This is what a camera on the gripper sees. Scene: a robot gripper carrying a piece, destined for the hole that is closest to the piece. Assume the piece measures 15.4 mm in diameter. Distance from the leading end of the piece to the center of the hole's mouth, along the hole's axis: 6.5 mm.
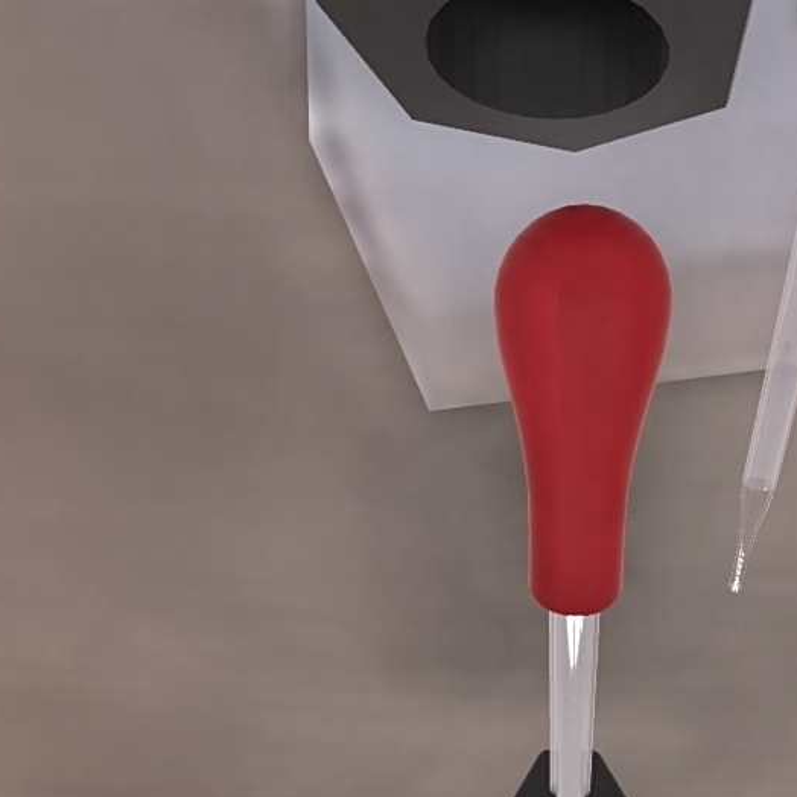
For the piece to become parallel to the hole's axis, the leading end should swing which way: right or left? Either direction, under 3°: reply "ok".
ok
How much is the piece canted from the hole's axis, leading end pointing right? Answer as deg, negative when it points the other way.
-1
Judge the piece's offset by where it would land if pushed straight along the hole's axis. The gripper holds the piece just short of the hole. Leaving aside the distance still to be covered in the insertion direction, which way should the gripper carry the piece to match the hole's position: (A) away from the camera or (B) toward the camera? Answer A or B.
B
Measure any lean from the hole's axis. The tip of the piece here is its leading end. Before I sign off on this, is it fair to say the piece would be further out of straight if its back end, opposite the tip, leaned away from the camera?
Yes
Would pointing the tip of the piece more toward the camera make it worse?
Yes
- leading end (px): (585, 203)
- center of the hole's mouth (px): (548, 61)
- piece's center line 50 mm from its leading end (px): (572, 671)
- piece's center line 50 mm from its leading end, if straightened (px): (568, 751)
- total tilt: 17°
